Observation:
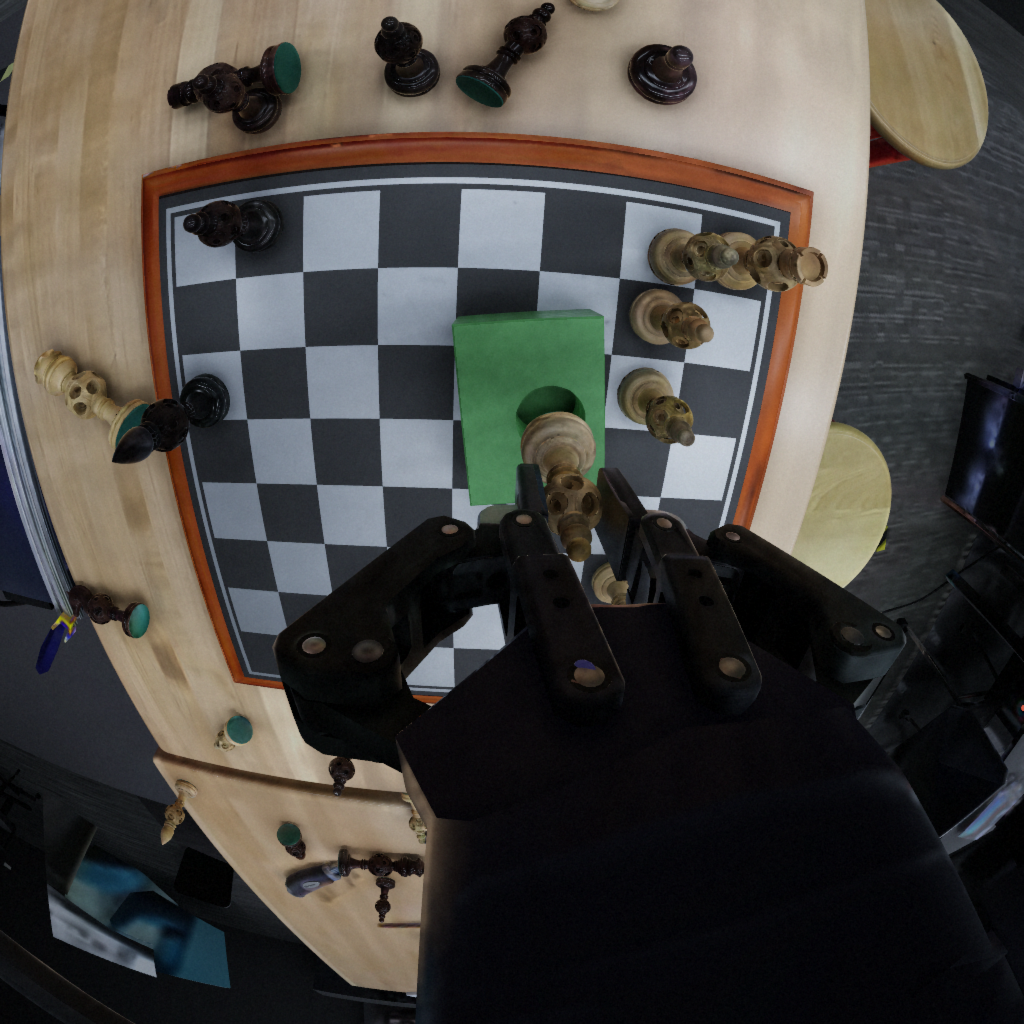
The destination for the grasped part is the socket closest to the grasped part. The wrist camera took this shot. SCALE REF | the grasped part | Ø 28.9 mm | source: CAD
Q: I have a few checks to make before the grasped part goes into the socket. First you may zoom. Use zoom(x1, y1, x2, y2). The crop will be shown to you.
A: zoom(440, 370, 710, 640)
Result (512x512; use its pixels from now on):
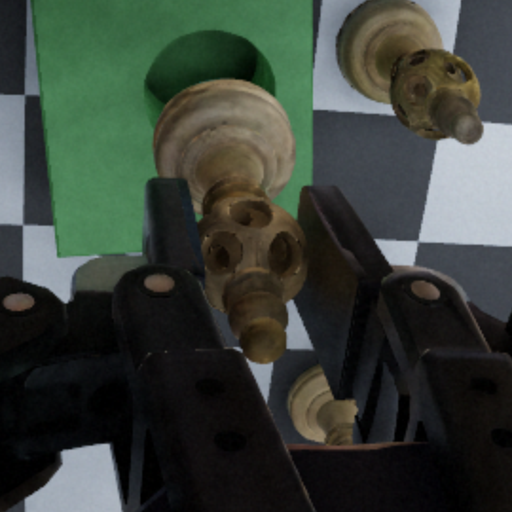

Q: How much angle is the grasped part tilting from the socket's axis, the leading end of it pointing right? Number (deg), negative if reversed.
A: 3

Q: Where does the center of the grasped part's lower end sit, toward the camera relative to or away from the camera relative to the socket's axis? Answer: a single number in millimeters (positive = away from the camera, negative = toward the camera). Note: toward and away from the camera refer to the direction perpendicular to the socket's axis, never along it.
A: -0.2

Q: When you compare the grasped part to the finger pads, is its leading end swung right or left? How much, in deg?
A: right, 1°

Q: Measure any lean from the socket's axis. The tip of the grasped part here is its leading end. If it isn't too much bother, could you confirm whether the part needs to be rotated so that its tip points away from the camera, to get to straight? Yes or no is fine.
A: Yes
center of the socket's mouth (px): [210, 94]
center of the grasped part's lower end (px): [221, 138]
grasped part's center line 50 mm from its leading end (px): [248, 283]
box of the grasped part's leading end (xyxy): [153, 76, 289, 196]
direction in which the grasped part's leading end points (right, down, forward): [-0.02, -0.59, 0.81]
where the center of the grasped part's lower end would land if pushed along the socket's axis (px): [207, 94]
